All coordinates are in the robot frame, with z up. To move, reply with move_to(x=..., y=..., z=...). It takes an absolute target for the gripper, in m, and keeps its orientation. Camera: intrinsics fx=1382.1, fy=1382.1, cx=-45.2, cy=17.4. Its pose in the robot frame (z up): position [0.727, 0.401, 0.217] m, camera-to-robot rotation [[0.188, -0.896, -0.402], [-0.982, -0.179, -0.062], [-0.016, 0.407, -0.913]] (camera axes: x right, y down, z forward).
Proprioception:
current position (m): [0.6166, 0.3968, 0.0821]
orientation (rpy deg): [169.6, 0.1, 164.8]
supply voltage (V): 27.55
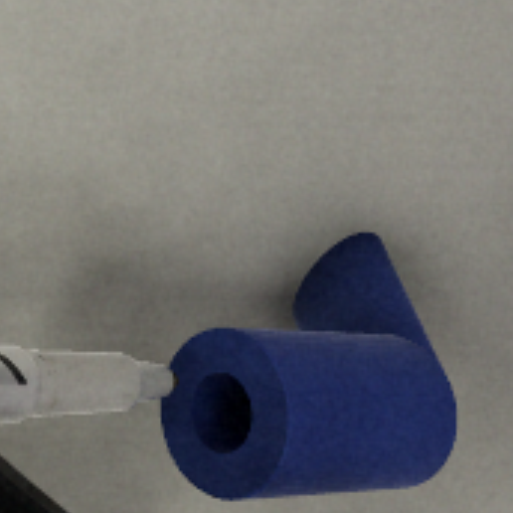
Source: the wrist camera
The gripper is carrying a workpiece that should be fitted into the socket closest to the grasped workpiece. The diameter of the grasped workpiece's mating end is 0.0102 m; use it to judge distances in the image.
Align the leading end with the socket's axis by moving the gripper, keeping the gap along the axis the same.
move_to(x=0.6171, y=0.3926, z=0.0888)
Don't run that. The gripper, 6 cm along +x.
move_to(x=0.6766, y=0.3968, z=0.0821)
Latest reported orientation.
[169.6, 0.1, 164.8]
